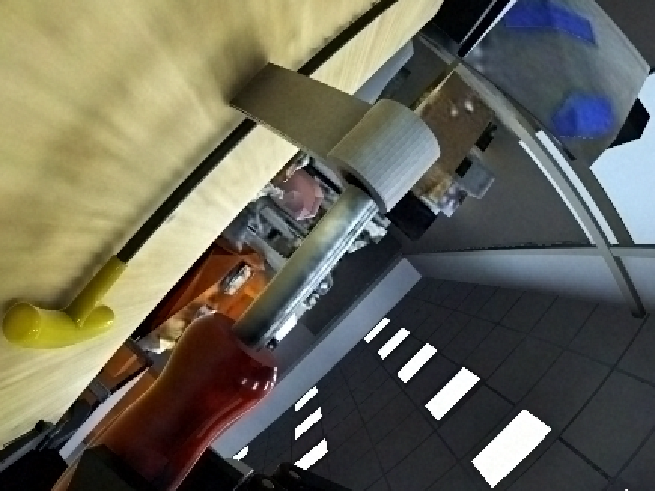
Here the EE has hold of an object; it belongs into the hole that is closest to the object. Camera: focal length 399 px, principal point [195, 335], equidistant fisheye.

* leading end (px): [364, 196]
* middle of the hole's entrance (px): [356, 184]
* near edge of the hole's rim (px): [359, 180]
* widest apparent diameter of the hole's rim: 43 px
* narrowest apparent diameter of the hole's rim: 10 px
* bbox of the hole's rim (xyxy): [340, 169, 372, 199]
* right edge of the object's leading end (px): [379, 209]
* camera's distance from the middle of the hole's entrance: 10.8 cm
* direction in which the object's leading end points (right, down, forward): [0.61, -0.74, -0.30]
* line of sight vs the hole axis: 76 degrees
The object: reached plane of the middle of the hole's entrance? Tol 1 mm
yes
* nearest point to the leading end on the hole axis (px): [354, 186]
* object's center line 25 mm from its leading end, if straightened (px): [300, 264]
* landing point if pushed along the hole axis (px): [366, 195]
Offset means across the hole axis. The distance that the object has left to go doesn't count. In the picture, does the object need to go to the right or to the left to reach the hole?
It needs to go to the left.
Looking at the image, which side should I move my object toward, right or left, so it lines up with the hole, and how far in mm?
Left, 3.6 mm
